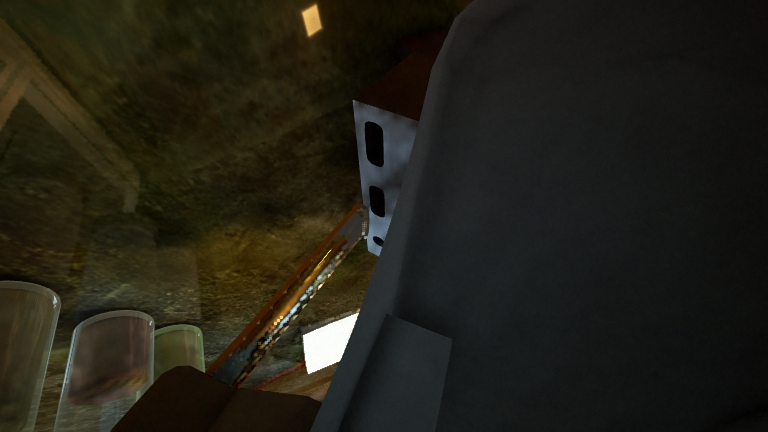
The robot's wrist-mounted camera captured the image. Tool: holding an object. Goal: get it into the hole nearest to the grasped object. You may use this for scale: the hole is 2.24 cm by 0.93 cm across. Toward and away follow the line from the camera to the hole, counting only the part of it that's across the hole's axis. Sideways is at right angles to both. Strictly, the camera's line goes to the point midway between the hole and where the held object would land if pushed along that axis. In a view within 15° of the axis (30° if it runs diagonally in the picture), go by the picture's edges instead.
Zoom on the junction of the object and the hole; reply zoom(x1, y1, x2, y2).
zoom(200, 110, 430, 340)
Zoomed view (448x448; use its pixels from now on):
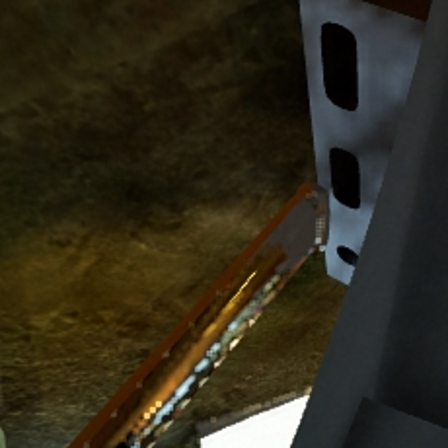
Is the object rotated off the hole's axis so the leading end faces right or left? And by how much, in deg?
0°
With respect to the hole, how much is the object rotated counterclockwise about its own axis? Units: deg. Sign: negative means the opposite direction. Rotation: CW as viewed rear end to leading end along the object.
2
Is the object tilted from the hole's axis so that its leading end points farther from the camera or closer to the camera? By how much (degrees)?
14° farther
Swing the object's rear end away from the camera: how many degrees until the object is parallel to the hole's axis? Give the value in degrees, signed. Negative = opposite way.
14
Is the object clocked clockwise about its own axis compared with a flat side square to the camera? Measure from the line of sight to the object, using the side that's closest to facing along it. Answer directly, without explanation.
No
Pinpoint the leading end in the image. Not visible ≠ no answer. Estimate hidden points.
[319, 210]
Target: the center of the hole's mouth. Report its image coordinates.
[345, 179]
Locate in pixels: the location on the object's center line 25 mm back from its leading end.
[265, 273]
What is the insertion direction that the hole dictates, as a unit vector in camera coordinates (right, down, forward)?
[0.53, -0.66, 0.53]
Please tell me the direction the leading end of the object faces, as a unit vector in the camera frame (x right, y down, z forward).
[0.43, -0.55, 0.72]
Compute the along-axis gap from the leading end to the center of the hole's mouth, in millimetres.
12.5
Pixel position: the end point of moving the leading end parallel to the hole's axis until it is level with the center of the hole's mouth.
[345, 179]
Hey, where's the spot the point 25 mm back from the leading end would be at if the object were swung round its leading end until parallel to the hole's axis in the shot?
[257, 282]
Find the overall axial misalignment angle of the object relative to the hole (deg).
14
